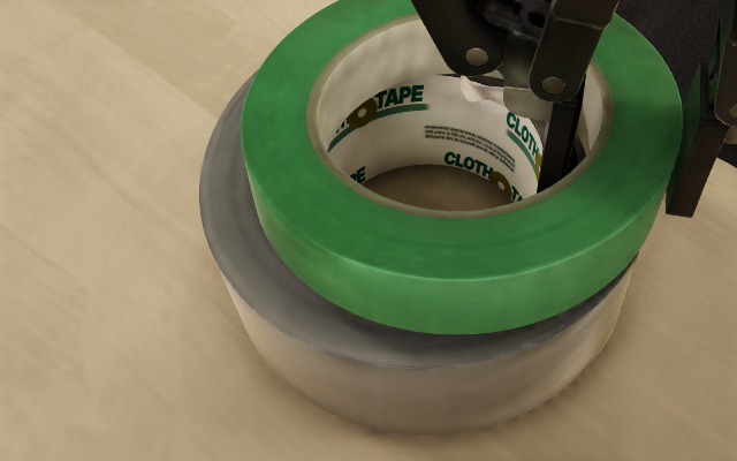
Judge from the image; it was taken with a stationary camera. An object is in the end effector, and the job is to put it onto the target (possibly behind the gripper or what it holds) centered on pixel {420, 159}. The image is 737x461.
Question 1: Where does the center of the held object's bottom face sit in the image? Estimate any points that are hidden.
(453, 162)
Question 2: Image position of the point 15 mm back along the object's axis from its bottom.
(454, 126)
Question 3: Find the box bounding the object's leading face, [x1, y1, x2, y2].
[254, 32, 660, 335]
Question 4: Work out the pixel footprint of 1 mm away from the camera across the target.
2.5
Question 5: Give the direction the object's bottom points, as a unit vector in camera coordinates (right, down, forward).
[0.06, 0.60, 0.80]
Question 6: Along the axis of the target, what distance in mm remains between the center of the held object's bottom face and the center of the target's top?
8.1 mm
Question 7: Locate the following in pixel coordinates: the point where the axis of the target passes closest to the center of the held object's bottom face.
(419, 142)
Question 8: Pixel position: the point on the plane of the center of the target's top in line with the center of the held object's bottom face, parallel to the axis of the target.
(453, 179)
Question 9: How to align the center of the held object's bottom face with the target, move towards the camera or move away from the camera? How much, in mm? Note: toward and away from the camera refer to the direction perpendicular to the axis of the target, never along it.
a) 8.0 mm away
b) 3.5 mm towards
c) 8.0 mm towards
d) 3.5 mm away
a
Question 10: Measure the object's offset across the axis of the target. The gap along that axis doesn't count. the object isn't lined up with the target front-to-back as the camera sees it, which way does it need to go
back, away from the camera
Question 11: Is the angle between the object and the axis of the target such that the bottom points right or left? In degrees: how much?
1° left
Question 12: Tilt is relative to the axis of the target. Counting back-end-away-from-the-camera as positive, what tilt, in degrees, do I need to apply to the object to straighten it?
-3 degrees
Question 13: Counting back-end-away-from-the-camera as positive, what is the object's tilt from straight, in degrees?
3 degrees
